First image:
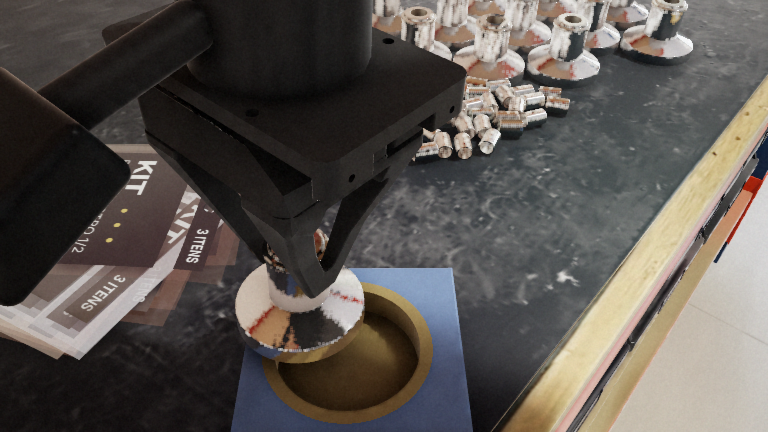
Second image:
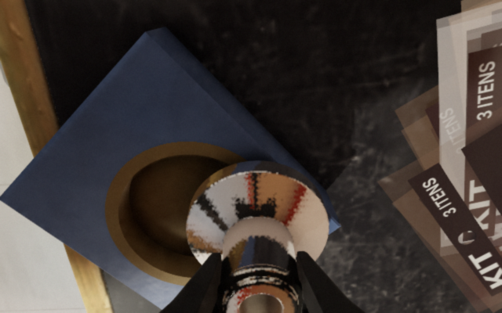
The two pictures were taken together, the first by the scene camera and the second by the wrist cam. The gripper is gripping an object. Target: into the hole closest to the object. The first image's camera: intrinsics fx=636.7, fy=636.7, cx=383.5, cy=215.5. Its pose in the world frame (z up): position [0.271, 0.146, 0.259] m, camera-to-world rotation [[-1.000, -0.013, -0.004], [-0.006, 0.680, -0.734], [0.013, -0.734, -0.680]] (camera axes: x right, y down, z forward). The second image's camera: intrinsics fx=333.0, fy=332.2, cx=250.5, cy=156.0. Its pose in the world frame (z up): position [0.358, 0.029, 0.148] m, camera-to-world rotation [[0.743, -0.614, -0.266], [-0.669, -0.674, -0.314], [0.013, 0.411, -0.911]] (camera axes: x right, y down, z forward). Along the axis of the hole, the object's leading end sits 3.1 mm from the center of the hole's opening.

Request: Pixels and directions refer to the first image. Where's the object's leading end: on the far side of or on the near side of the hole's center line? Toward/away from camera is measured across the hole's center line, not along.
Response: far side
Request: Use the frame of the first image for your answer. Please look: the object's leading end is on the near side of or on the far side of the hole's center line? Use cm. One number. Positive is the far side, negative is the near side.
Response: 1.91
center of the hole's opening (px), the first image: (347, 345)
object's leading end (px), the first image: (301, 310)
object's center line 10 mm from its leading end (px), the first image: (300, 295)
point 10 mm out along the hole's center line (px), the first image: (347, 331)
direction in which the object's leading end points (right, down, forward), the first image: [-0.04, 0.75, 0.66]
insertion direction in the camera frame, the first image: [-0.01, 0.73, 0.68]
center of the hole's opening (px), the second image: (193, 221)
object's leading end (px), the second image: (257, 221)
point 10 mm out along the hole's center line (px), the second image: (189, 236)
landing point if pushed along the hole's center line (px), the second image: (256, 217)
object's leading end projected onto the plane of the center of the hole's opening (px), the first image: (301, 315)
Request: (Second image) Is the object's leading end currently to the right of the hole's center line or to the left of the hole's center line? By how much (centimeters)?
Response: right, 2.64 cm
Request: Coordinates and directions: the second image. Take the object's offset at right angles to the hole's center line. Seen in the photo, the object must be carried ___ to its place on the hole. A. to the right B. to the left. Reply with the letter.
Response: B
